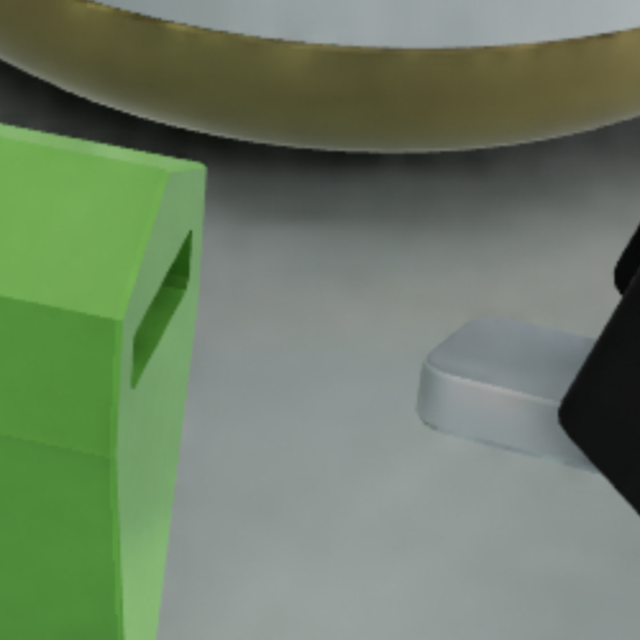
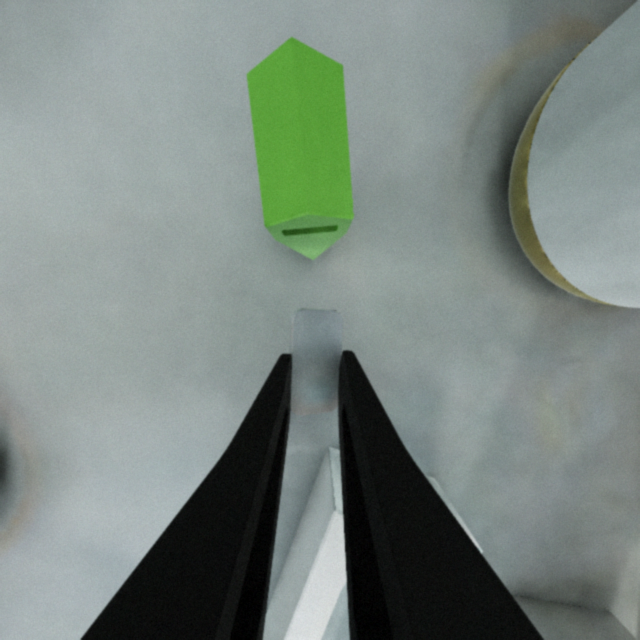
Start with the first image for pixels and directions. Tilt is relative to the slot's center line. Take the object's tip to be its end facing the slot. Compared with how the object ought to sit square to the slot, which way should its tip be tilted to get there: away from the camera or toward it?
Toward it
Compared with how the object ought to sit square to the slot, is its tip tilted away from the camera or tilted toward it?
Away from the camera
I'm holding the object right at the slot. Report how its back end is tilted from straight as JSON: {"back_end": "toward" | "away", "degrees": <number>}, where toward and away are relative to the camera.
{"back_end": "toward", "degrees": 8}
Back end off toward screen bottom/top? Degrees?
Toward screen bottom, 2°
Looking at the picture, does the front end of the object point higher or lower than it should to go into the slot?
higher
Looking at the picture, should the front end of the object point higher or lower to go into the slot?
lower
